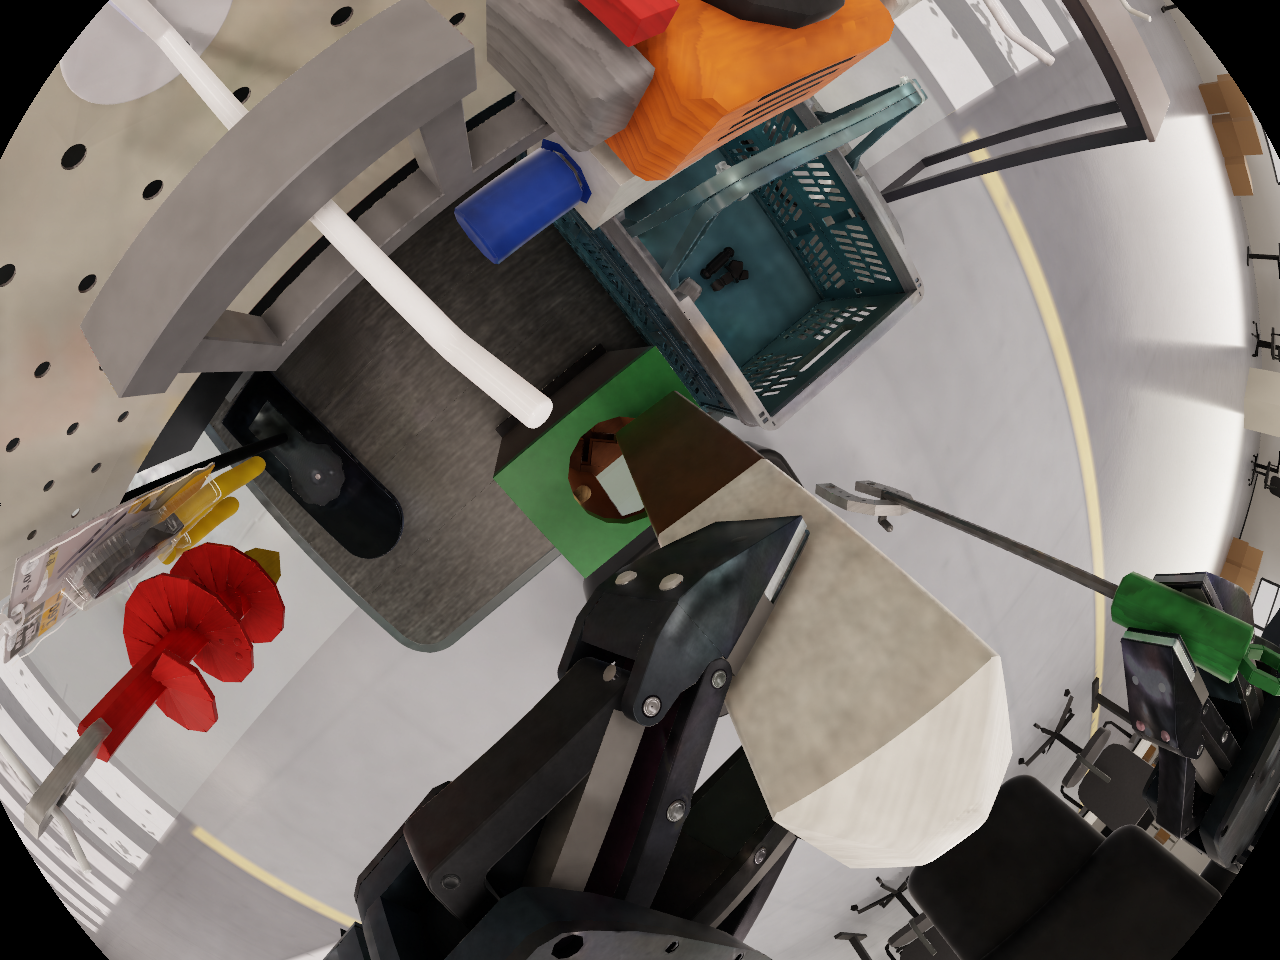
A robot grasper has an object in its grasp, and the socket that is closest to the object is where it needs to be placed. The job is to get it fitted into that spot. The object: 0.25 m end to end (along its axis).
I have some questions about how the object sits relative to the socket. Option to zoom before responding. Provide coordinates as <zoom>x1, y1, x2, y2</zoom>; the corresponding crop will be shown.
<zoom>490, 250, 800, 560</zoom>
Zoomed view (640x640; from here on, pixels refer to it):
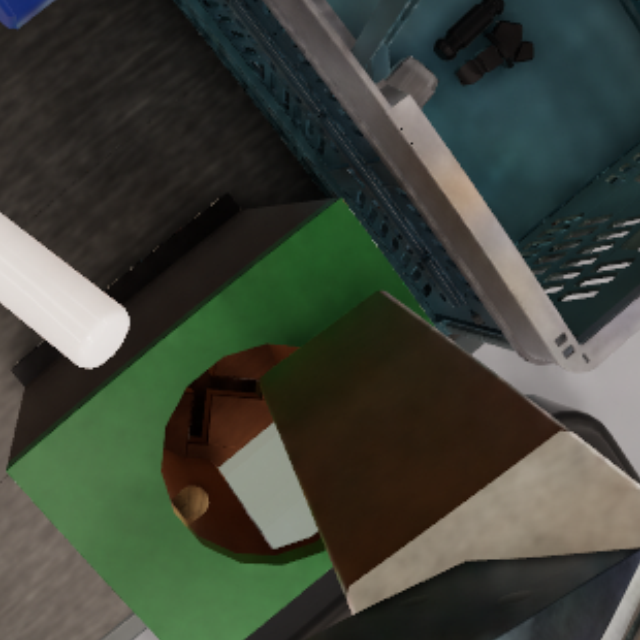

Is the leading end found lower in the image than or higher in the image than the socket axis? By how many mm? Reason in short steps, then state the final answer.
Leading end at (359, 388), socket at (274, 457)
Gap along the axis ≈ 12.0 mm
Pushed straight in, it lands at (347, 382)
Its miss has a component of 72.3 px toward the top of the picture
Scale that way ≈ 3.35 px/mm
Offset = 72.3 / 3.35 = 21.6 mm
Answer: higher, 21.6 mm

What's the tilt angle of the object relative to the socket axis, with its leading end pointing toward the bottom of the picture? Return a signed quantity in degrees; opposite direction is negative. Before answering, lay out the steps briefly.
Leading end at (359, 388)
50 mm back along its center line: (400, 441)
If it were straight, that would be at (419, 419)
The difference has a component of 21.3 px toward the bottom of the picture
At about 4.14 px/mm, that's 21.3 / 4.14 = 5.1 mm
Its tail end leans asin(5.1 / 50) = 6° that way, so its leading end points toward the top of the picture
Answer: -6

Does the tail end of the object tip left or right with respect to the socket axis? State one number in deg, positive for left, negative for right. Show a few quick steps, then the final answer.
Leading end at (359, 388)
50 mm back along its center line: (400, 441)
If it were straight, that would be at (419, 419)
The difference has a component of 18.1 px left
At about 3.98 px/mm, that's 18.1 / 3.98 = 4.5 mm
Its tail end leans asin(4.5 / 50) = 5° that way, so its leading end points right
Answer: 5
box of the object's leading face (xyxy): [264, 293, 449, 479]
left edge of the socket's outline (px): (160, 464)
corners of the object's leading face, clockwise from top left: (264, 372), (370, 293), (449, 404), (348, 479)
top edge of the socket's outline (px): (273, 343)
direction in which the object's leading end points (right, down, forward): [-0.15, -0.33, 0.93]
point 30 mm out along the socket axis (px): (297, 481)
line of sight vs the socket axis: 17 degrees
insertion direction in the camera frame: [-0.24, -0.23, 0.94]
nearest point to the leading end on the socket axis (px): (283, 466)
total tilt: 8 degrees
